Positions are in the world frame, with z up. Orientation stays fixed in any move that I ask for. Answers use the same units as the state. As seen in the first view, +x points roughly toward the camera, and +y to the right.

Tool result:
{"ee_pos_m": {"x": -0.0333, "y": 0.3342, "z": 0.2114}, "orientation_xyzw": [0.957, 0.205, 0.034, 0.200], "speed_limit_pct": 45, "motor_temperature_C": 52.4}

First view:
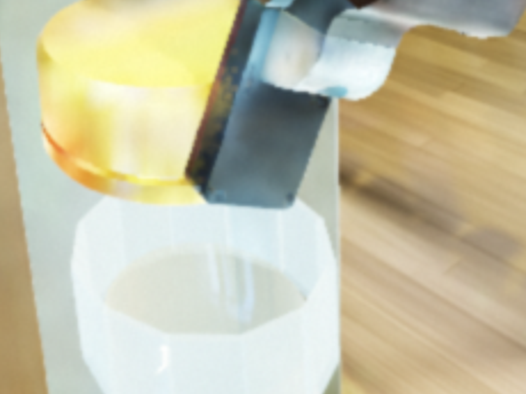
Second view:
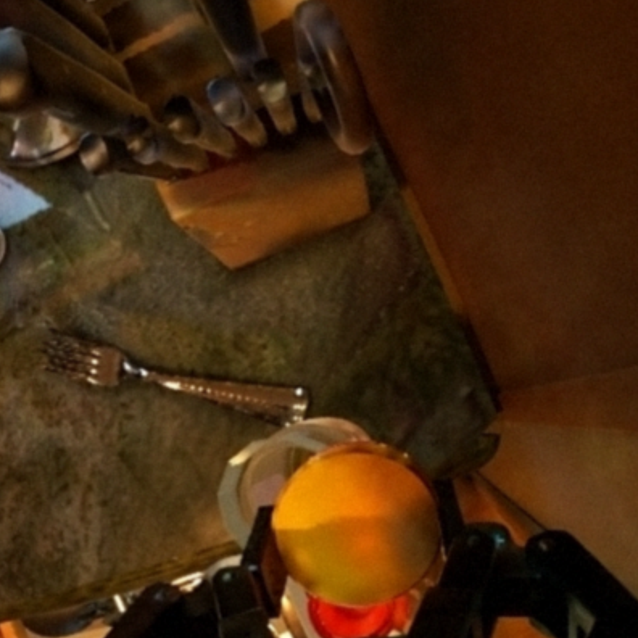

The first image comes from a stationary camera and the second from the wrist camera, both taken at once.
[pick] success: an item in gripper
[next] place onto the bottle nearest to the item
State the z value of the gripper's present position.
0.2114
